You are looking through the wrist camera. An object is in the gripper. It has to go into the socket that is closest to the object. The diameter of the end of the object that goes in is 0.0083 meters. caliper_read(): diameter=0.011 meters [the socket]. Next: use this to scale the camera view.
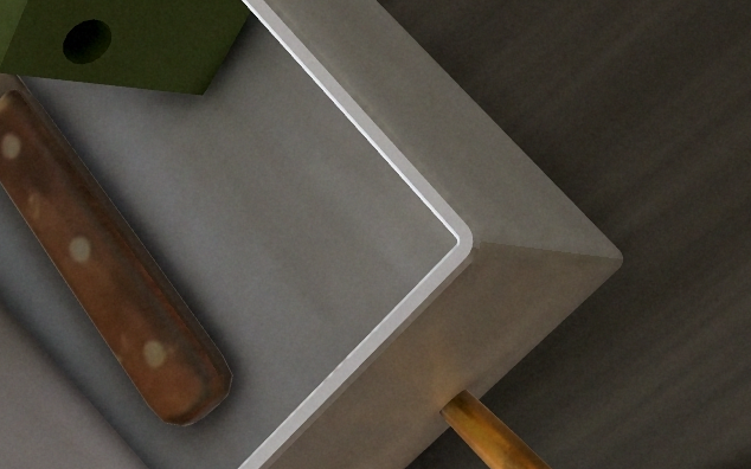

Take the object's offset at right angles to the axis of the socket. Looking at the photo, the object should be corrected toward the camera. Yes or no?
Yes
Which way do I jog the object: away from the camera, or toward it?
toward
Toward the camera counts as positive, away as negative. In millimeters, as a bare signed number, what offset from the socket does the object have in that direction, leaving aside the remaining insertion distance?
-6.0
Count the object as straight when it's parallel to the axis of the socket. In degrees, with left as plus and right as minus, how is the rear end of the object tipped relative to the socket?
-1.5°
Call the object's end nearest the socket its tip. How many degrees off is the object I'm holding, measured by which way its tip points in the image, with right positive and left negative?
-1.5°
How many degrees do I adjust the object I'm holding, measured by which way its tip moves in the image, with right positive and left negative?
1.5°
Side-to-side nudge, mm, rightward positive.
-3.3 mm
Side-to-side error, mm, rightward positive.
3.3 mm
